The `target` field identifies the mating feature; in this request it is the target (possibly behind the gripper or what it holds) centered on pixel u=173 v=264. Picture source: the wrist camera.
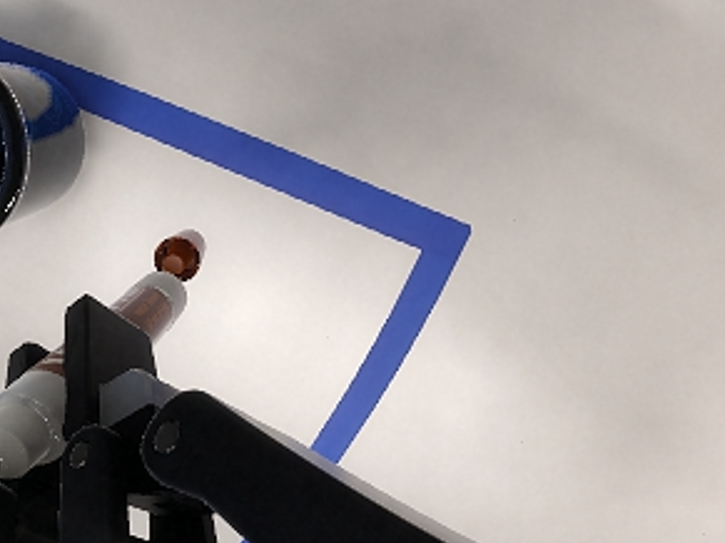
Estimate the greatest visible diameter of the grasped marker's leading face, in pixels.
53 px
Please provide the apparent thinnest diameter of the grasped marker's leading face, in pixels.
48 px
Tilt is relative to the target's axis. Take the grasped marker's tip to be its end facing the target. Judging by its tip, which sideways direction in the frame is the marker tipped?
Right
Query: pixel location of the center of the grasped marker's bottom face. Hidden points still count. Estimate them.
x=161, y=296
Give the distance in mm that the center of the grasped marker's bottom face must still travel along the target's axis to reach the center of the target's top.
Can't tell exactly at this size: probably 8 to 30 mm. A closer look would help.
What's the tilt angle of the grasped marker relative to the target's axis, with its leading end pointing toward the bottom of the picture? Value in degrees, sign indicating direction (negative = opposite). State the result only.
1.5
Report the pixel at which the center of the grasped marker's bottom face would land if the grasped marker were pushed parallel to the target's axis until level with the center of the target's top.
x=178, y=274
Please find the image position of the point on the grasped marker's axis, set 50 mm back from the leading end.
x=105, y=352
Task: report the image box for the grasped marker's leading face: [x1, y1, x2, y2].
[136, 270, 187, 320]
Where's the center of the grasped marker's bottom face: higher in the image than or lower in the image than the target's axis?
lower
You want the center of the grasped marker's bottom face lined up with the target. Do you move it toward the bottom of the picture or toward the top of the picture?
up
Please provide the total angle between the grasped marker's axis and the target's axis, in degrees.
2.4 degrees
